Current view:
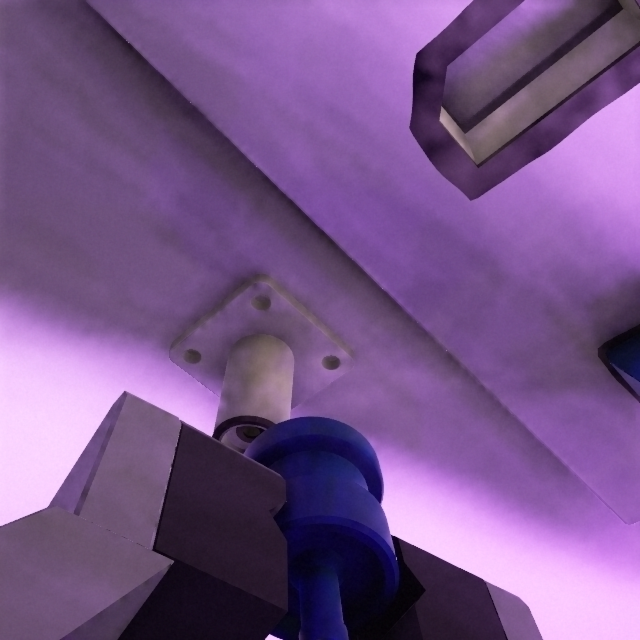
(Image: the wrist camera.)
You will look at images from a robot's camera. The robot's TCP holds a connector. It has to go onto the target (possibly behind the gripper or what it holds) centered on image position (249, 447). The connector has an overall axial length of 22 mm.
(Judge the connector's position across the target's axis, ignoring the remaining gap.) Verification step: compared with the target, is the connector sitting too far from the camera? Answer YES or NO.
NO
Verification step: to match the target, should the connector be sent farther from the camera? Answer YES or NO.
YES
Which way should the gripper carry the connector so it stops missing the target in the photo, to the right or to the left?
It should carry it to the left.
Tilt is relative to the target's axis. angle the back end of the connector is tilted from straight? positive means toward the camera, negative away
+15°
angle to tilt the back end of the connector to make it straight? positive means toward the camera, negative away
-15°
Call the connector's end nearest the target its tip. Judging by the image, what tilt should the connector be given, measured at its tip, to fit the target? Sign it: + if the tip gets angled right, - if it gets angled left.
4°
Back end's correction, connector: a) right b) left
b
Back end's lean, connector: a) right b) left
a
